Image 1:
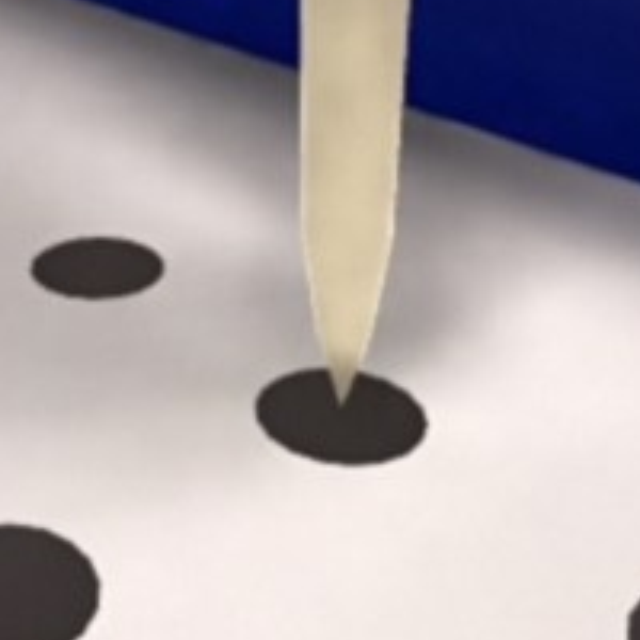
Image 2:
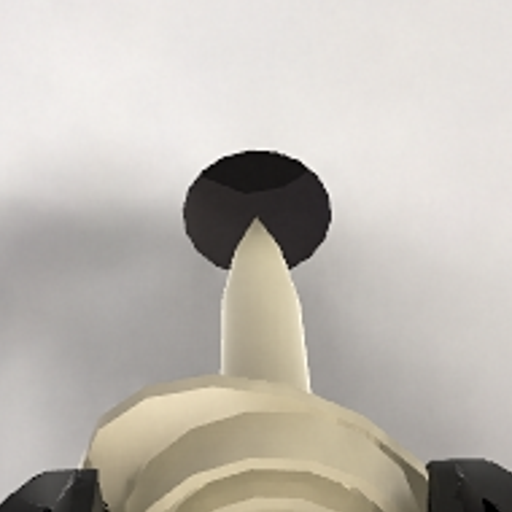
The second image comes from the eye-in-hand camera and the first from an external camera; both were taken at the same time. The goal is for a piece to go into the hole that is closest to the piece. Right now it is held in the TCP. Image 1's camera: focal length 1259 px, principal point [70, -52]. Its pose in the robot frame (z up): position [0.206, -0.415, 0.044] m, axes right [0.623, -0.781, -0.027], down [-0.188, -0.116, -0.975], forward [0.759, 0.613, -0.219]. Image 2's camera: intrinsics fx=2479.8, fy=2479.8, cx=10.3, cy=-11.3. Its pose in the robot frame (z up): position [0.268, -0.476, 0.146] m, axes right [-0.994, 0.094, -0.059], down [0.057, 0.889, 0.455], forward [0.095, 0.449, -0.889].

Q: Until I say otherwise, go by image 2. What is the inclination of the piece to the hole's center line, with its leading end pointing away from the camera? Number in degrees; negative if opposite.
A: 0
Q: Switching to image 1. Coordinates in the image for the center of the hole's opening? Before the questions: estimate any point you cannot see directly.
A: [340, 414]
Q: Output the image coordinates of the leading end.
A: [341, 407]
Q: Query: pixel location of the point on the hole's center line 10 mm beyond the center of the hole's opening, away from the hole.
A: [343, 261]
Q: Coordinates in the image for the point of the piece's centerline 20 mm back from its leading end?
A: [351, 92]
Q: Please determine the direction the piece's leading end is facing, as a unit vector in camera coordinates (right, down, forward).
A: [0.02, 0.97, 0.22]
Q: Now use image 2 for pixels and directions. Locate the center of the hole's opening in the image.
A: [257, 213]
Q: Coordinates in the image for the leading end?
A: [256, 216]
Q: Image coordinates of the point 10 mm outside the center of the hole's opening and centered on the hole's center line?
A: [261, 295]
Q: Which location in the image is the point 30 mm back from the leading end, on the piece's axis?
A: [269, 489]
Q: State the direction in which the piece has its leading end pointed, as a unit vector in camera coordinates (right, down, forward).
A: [0.06, -0.45, 0.89]
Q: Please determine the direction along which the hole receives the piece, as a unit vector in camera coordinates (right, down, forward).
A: [0.06, -0.45, 0.89]
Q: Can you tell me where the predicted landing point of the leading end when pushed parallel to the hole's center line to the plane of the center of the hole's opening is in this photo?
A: [255, 213]
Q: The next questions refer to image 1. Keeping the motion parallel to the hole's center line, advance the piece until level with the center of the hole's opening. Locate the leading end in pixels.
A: [341, 413]
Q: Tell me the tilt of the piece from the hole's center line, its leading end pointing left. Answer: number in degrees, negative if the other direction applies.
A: 0
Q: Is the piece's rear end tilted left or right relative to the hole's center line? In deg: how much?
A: 0 degrees
